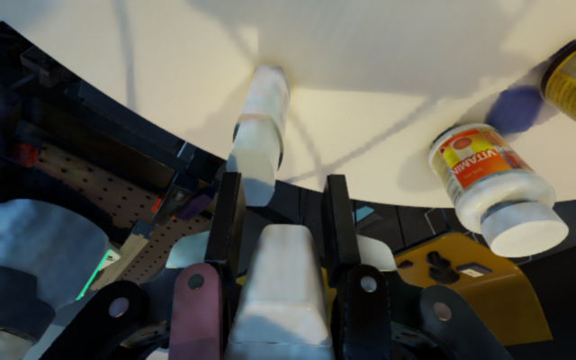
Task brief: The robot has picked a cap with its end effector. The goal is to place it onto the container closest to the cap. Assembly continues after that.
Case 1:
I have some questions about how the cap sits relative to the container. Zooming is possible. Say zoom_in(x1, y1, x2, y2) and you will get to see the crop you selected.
zoom_in(90, 50, 400, 360)
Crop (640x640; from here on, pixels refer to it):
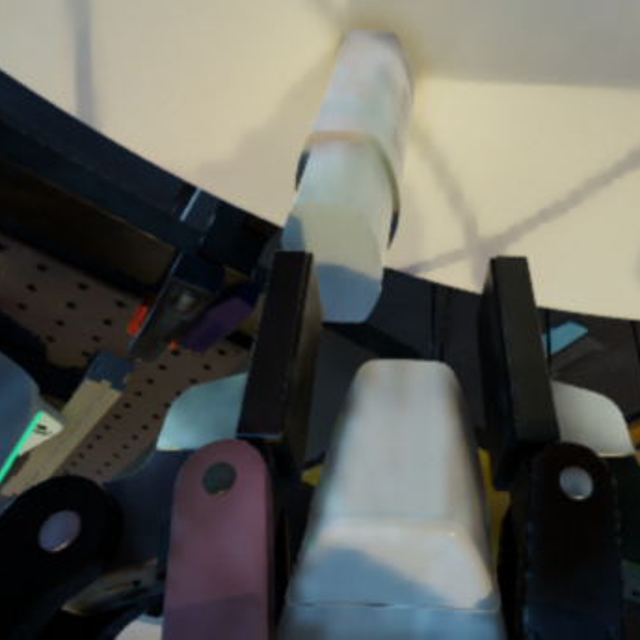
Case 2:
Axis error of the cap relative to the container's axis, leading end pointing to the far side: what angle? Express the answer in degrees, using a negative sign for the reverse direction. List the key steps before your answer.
If it were straight, the cap would be seen about 63° from end-on
It's seen about 35° from end-on
Its tail end leans 63 - 35 = 28° to the near side, so its leading end points to the far side
=> 28
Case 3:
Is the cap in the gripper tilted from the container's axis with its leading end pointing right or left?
Right
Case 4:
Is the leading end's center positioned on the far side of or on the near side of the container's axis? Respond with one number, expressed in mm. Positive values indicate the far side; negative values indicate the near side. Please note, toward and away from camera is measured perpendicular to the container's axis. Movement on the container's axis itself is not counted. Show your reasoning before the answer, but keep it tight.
Leading end at (403, 463), container at (333, 268)
Gap along the axis ≈ 42.1 mm
Pushed straight on, it lands at (413, 309)
Its miss has a component of 28.9 px to the far side
Scale that way ≈ 2.79 px/mm
Offset = 28.9 / 2.79 = 10.4 mm
=> 10.4
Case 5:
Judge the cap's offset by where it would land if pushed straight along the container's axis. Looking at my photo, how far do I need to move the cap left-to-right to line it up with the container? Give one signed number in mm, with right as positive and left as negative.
-21.3 mm
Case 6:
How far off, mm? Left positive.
-21.3 mm
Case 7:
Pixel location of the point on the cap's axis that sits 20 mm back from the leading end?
(399, 537)
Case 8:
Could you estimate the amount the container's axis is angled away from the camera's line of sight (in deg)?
44°
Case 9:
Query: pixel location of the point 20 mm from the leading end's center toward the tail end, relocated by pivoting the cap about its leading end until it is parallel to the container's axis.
(396, 572)
